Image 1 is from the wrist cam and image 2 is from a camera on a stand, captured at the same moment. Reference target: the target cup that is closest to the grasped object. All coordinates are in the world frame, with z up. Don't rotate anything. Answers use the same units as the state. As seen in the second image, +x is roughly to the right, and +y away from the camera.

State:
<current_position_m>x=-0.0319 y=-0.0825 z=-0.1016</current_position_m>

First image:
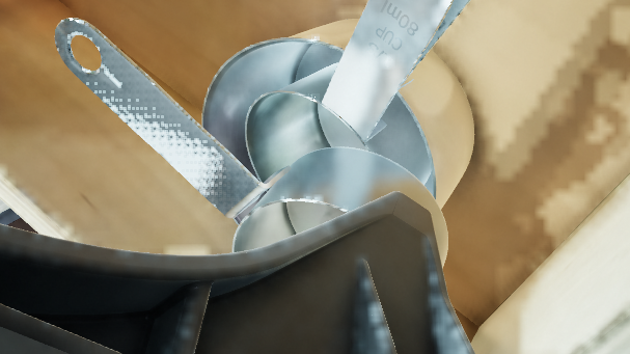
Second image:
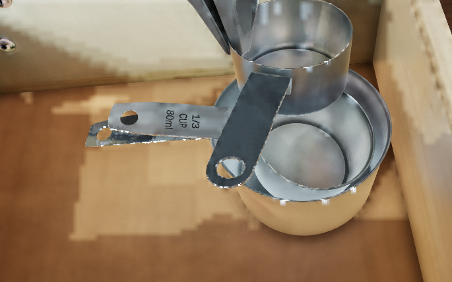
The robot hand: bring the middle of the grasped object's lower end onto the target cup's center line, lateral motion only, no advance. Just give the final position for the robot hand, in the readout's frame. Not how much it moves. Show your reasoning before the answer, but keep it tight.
Now at x=-0.0319 y=-0.0825 z=-0.1016
Move by x=0.0008 y=-0.0217 z=0.0000
x: -0.0319 + 0.0008 = -0.0311
y: -0.0825 - 0.0217 = -0.1042
z: -0.1016 + 0.0000 = -0.1016
Final answer: x=-0.0311 y=-0.1042 z=-0.1016

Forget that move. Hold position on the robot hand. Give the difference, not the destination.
x=0.0000 y=0.0000 z=0.0000
